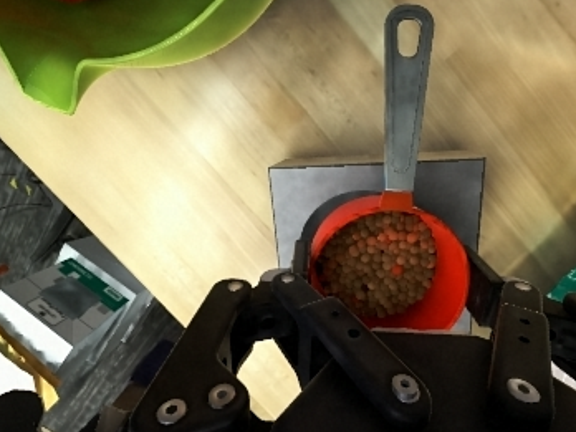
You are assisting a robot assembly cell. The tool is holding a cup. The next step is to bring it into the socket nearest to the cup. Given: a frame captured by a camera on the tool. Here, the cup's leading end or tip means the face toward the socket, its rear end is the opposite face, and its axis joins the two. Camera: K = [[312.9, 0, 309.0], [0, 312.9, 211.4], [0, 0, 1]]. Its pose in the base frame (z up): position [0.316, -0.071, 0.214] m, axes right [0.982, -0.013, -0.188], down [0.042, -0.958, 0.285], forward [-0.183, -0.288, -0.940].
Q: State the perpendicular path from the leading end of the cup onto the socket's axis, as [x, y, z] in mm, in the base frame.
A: [-6.1, -2.7, 0.0]

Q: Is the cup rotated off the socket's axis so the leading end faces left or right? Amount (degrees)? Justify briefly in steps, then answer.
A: Leading end at [374, 259]
30 mm back along its center line: [386, 282]
If it were straight, that would be at [375, 286]
The difference has a component of 11.7 px right
At about 2.22 px/mm, that's 11.7 / 2.22 = 5.3 mm
Its rear end leans asin(5.3 / 30) = 10° that way, so its leading end points left
Final answer: left, 10°

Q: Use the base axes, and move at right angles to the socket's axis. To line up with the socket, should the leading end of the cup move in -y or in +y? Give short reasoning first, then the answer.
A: Move right ≈ -6.1 mm, along [1.00, 0.02, 0.00]
Move away from the camera ≈ 2.6 mm, along [0.02, -1.00, 0.00]
y: -6.1 × 0.02 + 2.6 × -1.0 = -2.7 mm
Final answer: -y

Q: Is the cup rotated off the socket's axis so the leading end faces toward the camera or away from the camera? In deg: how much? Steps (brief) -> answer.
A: Leading end at [374, 259]
30 mm back along its center line: [386, 282]
If it were straight, that would be at [375, 286]
The difference has a component of 5.0 px toward the camera
At about 1.93 px/mm, that's 5.0 / 1.93 = 2.6 mm
Its rear end leans asin(2.6 / 30) = 5° that way, so its leading end points away from the camera
Final answer: away, 5°

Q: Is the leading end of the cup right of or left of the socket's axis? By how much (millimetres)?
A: right, 6.1 mm

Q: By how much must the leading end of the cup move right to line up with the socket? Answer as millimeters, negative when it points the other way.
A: -6.1

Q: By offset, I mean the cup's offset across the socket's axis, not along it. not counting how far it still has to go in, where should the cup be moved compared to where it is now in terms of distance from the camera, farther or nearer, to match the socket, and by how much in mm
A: farther, 2.6 mm

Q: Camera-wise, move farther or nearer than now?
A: Farther

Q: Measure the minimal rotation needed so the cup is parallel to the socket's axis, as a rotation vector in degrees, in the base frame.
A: [5, -10, 0]

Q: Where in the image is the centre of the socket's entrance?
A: [363, 254]

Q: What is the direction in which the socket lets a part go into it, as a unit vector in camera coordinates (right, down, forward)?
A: [0.19, -0.28, 0.94]

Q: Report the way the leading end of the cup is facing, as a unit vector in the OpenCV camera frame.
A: [0.01, -0.20, 0.98]

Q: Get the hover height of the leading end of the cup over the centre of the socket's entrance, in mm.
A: 10.8 mm

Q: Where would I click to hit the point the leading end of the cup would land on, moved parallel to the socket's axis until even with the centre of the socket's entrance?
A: [374, 251]
